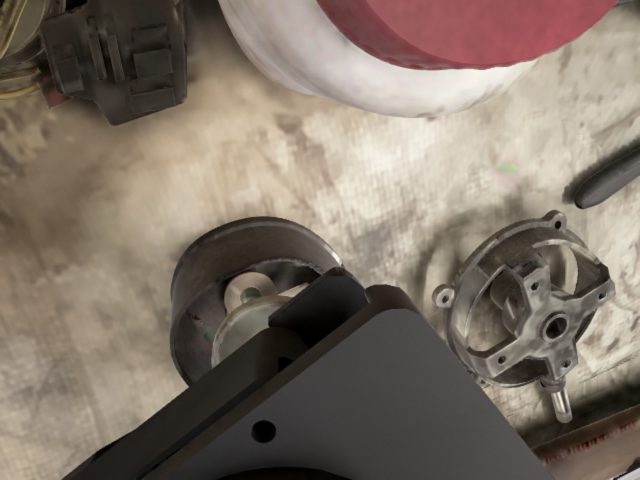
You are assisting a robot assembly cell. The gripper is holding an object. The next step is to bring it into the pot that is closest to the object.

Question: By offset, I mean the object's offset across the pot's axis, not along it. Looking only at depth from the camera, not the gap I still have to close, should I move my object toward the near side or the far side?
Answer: Toward the far side.
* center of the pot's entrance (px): (267,346)
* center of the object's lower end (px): (274,351)
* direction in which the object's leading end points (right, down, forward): [-0.13, -0.32, 0.94]
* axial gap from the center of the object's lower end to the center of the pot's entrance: 20.3 mm
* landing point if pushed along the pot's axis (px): (264,325)
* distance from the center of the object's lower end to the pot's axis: 9.1 mm
